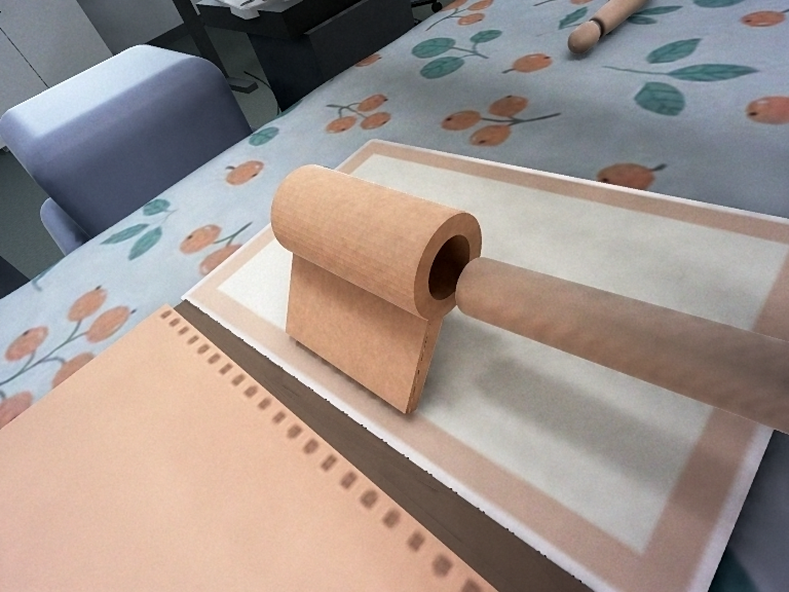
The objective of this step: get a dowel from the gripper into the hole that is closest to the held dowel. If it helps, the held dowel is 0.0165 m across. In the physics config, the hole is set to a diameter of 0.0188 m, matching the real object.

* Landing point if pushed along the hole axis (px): (452, 278)
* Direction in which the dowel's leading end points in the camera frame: [-0.78, -0.30, 0.55]

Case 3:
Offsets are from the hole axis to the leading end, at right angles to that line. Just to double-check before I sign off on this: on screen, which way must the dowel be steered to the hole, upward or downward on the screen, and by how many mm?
Upward, 2.2 mm

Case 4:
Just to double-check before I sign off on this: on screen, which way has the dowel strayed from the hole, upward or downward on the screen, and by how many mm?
Downward, 2.2 mm
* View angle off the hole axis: 61 deg
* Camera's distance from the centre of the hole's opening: 12.4 cm
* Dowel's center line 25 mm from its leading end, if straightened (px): (547, 317)
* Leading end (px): (463, 282)
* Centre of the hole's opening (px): (450, 268)
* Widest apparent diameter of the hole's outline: 69 px
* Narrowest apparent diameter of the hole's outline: 34 px

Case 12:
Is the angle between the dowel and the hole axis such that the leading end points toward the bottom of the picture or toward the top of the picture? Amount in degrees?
4 deg down

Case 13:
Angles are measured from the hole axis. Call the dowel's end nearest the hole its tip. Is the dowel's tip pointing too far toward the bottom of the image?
Yes

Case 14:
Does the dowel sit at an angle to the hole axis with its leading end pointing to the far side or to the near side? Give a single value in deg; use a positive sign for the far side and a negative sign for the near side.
-1

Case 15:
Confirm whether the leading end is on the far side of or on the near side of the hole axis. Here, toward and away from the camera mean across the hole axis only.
Far side

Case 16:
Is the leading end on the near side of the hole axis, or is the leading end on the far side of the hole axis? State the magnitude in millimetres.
3.7 mm to the far side
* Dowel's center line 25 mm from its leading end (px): (551, 310)
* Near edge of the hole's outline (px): (433, 260)
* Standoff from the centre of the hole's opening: 3.5 mm
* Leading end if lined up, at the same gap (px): (460, 272)
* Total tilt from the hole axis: 5 deg
